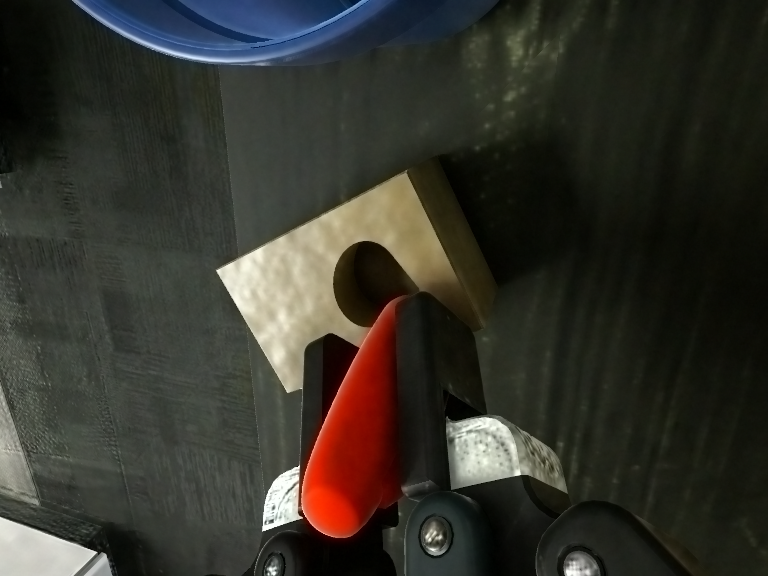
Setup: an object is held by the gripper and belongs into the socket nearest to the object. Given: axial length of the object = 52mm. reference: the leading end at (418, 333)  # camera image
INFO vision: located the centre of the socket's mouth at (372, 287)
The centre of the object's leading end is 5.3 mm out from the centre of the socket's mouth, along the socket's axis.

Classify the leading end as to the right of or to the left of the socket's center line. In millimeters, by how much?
right, 13 mm
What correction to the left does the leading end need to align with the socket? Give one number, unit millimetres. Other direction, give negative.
+13
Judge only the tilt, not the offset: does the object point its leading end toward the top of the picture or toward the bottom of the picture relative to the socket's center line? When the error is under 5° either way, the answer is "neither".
up
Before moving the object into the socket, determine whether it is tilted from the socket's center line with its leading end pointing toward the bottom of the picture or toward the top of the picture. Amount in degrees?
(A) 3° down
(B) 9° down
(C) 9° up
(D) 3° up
C
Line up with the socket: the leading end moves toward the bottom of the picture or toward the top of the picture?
up
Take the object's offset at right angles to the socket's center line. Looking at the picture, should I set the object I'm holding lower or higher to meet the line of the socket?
higher
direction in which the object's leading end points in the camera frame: [0.30, -0.49, 0.82]
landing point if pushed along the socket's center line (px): (423, 324)
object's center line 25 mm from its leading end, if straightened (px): (385, 388)
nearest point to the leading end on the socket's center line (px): (365, 295)
